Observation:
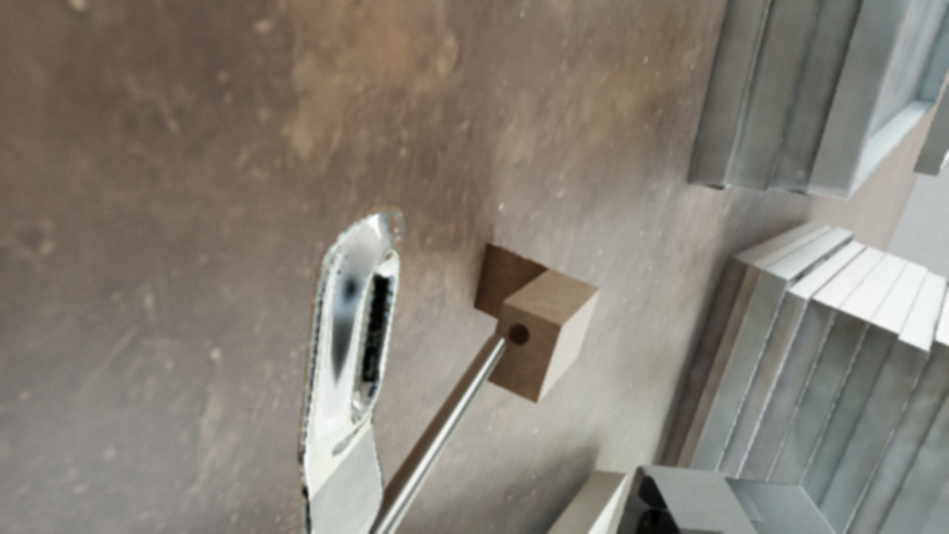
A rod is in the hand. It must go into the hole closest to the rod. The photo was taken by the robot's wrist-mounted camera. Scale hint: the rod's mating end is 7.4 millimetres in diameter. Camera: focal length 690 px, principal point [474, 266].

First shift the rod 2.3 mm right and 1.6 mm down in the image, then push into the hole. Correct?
Not yet. Tilt the rod's back end 7° left and 4° up in the image, pivoting on its leading end. Then make that move, and guide it straight in.
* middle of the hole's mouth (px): [518, 334]
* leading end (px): [497, 343]
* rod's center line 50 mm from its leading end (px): [454, 409]
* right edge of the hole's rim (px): [529, 336]
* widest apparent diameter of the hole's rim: 23 px
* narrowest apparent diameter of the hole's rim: 20 px
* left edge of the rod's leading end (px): [487, 342]
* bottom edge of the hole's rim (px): [518, 345]
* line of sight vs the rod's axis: 28°
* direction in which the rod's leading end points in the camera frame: [0.29, -0.30, 0.91]
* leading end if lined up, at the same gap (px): [502, 348]
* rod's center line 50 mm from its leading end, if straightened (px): [433, 395]
